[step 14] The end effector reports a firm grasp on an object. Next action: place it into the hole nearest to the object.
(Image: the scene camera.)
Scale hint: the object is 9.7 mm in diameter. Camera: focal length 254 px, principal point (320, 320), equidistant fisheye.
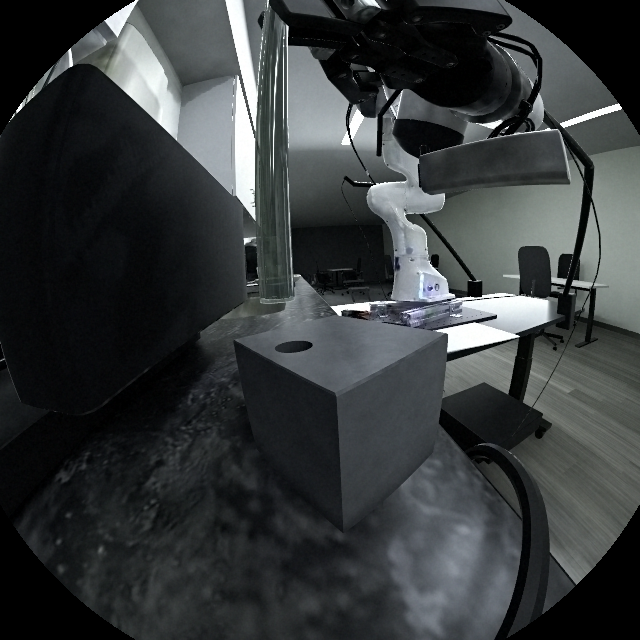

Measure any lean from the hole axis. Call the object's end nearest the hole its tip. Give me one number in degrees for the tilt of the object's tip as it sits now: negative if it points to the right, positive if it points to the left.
+2°
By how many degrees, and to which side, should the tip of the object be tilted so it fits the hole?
2° to the right
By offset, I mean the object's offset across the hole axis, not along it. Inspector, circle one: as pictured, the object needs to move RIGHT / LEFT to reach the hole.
Right
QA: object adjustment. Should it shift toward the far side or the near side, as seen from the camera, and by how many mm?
Far side, 7.3 mm
